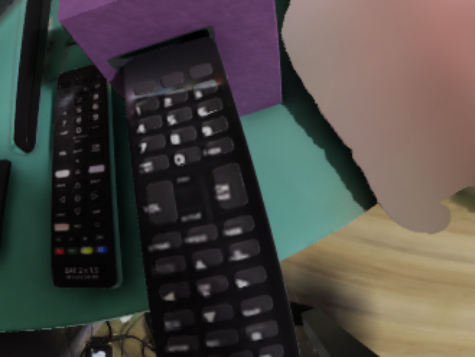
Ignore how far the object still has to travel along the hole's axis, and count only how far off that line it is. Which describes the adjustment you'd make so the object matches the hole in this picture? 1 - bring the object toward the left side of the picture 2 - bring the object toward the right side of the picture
1
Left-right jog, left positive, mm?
2.8 mm
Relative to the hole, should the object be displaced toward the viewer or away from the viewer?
Toward the viewer
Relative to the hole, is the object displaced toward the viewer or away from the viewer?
Away from the viewer
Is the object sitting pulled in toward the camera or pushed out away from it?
Pushed out away from the camera, 2.3 mm.
